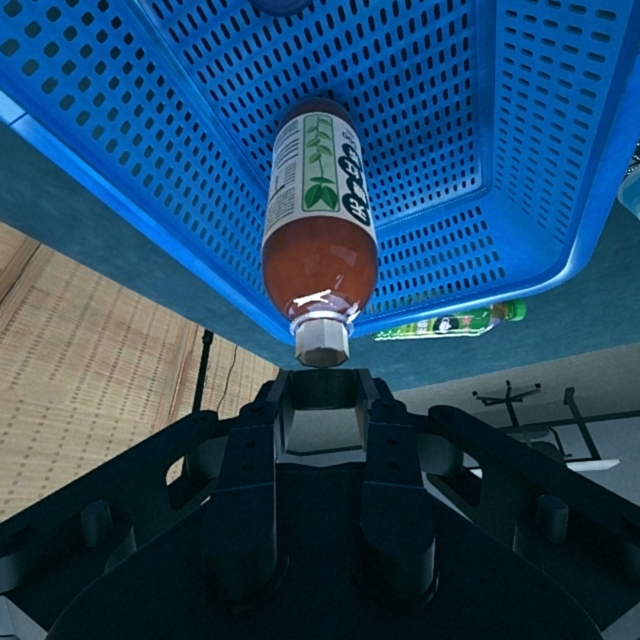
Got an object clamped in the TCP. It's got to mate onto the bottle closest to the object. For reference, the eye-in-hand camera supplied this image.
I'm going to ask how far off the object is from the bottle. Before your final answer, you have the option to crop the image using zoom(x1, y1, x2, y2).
zoom(270, 320, 370, 420)
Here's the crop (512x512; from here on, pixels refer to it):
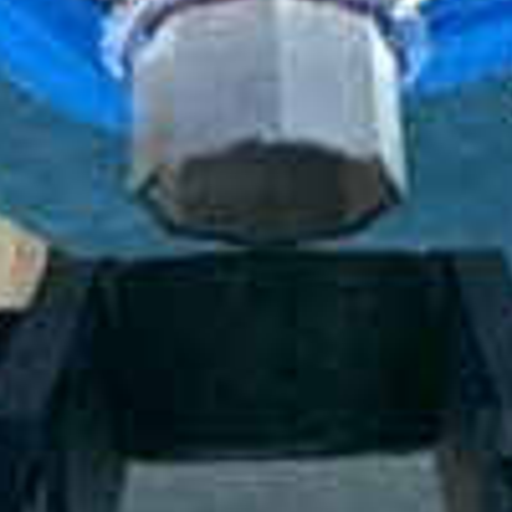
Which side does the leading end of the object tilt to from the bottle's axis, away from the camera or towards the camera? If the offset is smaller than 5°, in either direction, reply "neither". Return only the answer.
towards
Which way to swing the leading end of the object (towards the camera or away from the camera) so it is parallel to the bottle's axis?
away
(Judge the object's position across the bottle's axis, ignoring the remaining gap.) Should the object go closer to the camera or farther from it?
Closer
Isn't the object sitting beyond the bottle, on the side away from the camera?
Yes
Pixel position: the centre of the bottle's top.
(269, 196)
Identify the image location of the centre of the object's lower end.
(271, 263)
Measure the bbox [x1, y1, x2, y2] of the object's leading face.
[104, 246, 437, 278]
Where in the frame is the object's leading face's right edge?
(438, 258)
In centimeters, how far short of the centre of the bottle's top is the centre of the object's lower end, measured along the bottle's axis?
0.53 cm
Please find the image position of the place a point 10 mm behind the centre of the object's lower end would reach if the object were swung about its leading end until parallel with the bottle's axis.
(274, 369)
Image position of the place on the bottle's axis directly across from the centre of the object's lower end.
(270, 250)
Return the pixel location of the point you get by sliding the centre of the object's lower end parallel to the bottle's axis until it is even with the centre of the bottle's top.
(270, 211)
